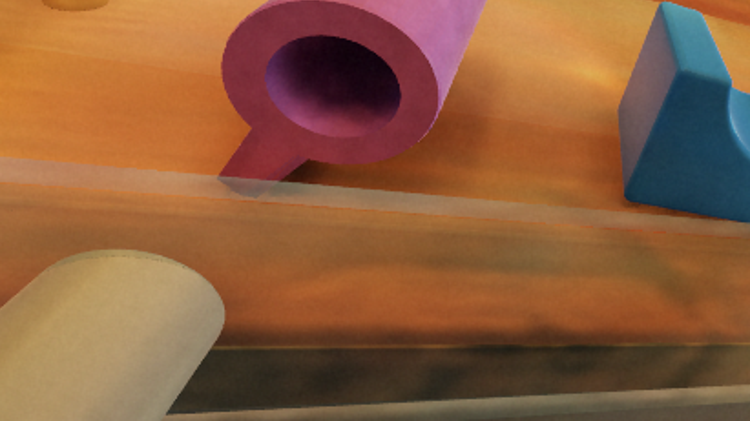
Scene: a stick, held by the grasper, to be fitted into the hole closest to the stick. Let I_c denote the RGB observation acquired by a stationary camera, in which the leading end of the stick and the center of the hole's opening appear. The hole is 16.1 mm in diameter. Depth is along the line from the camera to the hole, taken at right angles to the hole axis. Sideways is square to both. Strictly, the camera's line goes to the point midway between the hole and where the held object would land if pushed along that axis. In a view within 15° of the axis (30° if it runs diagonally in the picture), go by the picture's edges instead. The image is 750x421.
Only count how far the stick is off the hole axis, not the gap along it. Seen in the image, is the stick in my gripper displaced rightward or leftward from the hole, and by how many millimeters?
Leftward, 1.8 mm
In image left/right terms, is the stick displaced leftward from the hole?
Yes
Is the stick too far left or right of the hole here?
left
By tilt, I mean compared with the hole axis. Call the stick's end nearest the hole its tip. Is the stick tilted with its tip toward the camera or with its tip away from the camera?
It's tilted 3° with its tip away from the camera.
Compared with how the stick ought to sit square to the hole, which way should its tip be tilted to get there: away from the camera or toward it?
Toward it
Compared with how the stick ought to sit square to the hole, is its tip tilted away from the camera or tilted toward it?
Away from the camera
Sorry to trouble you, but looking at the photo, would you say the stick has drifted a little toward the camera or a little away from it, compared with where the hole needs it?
away
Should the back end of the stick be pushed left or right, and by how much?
Right, 2°
